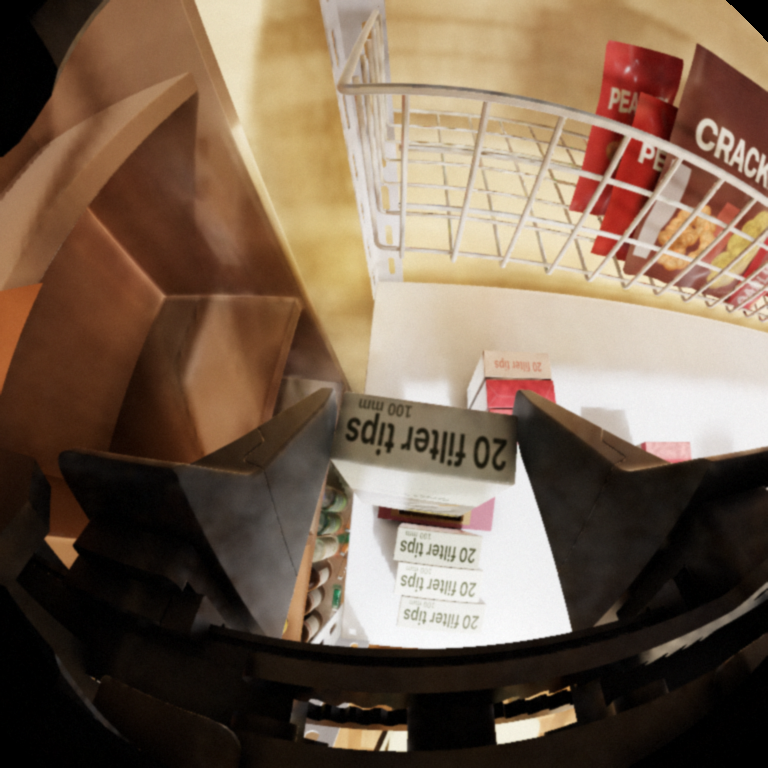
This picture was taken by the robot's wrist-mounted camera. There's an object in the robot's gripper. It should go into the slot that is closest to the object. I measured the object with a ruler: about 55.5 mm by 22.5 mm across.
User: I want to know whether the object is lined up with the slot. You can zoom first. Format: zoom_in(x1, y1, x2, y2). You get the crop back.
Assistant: zoom_in(340, 400, 520, 580)
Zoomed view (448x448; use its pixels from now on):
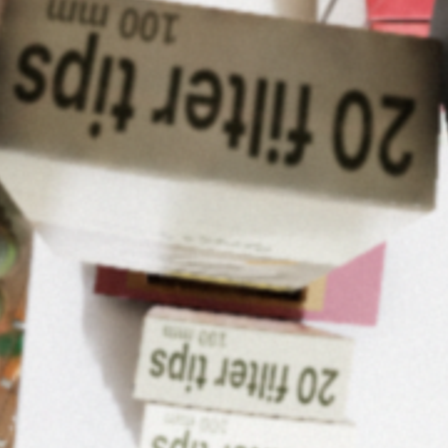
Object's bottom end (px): (181, 228)
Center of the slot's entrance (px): (229, 259)
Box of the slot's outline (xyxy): [143, 215, 314, 302]
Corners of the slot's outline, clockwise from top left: (154, 215), (314, 235), (305, 302), (143, 282)
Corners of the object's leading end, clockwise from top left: (70, 162), (307, 197), (295, 292), (51, 256)
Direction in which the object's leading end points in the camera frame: [0.03, 0.45, 0.89]
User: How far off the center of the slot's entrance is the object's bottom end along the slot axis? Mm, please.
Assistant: Hard to tell when looking along the axis: about 101 to 134 mm. A side view would help.
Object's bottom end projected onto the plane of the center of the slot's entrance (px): (179, 248)
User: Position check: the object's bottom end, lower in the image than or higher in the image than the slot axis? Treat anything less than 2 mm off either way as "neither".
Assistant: Higher
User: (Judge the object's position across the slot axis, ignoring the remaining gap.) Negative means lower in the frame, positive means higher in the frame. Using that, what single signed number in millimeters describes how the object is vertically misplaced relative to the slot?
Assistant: +5 mm
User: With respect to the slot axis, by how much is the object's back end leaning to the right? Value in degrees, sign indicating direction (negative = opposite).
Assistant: 2
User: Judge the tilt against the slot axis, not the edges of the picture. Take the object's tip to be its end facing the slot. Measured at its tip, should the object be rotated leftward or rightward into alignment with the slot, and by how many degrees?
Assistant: Rightward, 2°
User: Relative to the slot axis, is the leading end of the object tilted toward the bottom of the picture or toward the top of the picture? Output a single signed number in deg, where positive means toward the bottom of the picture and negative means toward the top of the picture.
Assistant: 5
